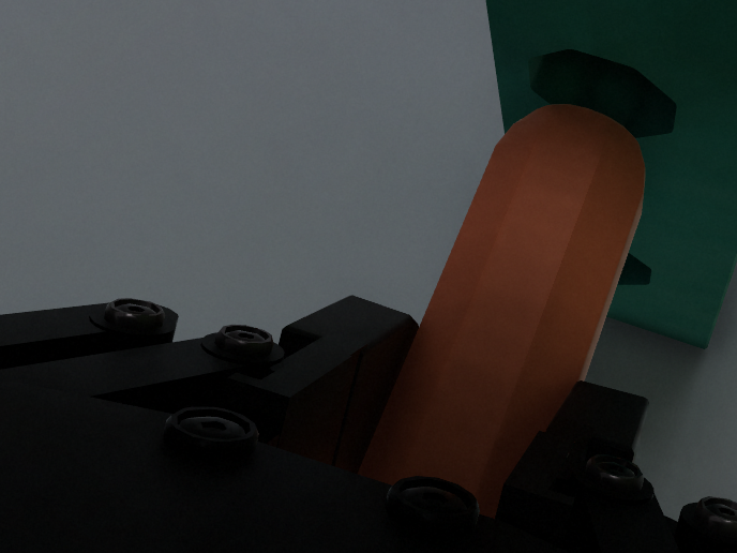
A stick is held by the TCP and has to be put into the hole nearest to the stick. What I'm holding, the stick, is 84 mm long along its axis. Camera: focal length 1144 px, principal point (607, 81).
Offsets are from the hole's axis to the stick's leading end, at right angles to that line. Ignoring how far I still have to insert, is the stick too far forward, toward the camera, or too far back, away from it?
It's too far forward.

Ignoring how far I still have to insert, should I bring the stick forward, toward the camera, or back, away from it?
I should bring it back.
